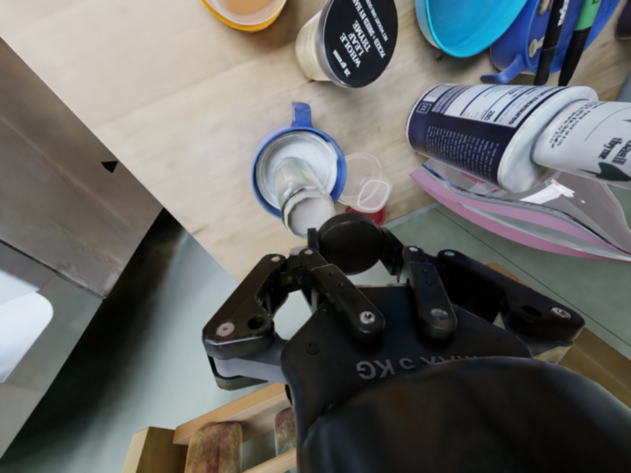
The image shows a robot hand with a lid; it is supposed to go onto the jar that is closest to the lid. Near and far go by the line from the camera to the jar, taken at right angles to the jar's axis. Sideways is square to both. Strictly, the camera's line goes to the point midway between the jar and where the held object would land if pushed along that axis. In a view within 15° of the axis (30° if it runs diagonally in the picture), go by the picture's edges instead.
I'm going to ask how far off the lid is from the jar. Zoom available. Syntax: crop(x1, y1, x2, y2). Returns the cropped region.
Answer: crop(260, 160, 420, 320)
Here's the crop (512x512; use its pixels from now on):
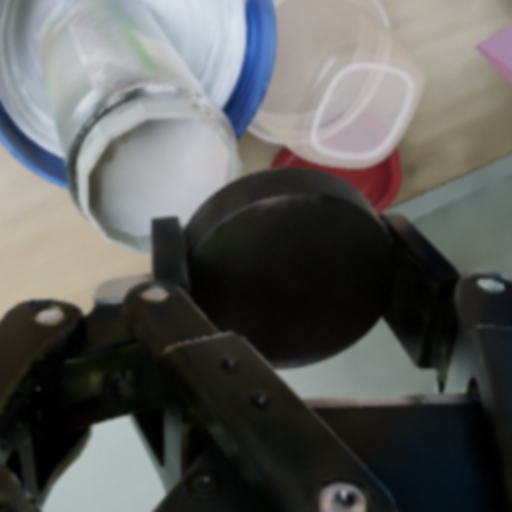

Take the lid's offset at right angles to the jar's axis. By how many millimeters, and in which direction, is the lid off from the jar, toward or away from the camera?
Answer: 13.8 mm away from the camera

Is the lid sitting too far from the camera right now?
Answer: Yes

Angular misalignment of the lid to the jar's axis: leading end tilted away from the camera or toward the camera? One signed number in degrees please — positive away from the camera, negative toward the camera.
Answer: +8

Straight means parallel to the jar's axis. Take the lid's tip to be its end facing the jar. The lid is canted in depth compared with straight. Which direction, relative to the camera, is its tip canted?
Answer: Away from the camera

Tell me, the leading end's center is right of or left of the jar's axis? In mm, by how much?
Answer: Right, 16.6 mm

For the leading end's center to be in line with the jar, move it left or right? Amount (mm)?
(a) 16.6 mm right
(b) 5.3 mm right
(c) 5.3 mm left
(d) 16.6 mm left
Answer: d

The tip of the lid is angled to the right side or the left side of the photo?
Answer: It is angled to the right side.

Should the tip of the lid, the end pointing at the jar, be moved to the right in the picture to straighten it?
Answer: No

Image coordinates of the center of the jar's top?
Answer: (163, 187)

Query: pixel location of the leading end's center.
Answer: (279, 259)

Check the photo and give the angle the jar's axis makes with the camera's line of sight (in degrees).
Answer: 35°

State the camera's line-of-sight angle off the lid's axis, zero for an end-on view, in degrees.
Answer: 37°

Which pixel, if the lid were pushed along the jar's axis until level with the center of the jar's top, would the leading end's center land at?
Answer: (236, 193)

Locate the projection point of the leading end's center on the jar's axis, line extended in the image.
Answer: (196, 256)
